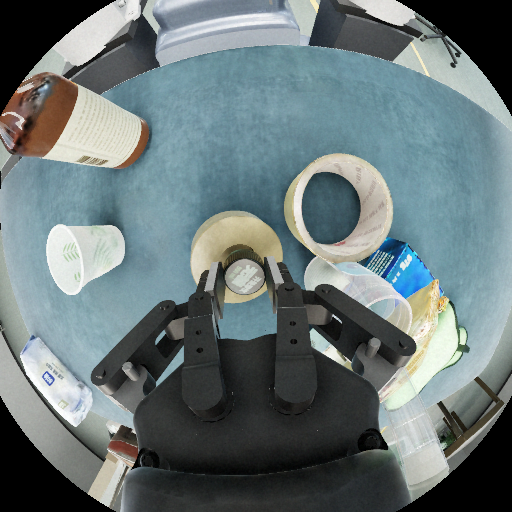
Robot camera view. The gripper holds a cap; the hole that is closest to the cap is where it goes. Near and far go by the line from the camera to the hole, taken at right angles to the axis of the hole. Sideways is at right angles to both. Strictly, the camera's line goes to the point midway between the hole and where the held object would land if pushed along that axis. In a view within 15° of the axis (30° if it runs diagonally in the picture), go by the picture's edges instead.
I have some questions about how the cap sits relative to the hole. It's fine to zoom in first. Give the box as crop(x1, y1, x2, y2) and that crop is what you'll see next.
crop(200, 220, 300, 320)
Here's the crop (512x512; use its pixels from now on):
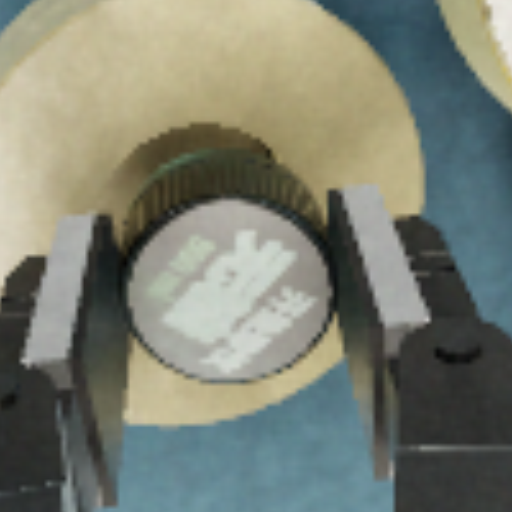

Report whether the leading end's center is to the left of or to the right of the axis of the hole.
right

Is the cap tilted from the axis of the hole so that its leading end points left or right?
right

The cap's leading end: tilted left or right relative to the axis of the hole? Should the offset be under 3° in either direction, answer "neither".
right
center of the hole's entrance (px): [198, 223]
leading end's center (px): [224, 242]
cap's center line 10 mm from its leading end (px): [225, 275]
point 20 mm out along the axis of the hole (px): [228, 279]
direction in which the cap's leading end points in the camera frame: [-0.08, -0.41, 0.91]
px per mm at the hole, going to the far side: 5.7
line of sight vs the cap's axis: 27°
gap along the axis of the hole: 8.8 mm
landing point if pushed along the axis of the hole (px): [211, 219]
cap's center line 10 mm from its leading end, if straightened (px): [240, 271]
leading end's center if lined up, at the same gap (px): [211, 246]
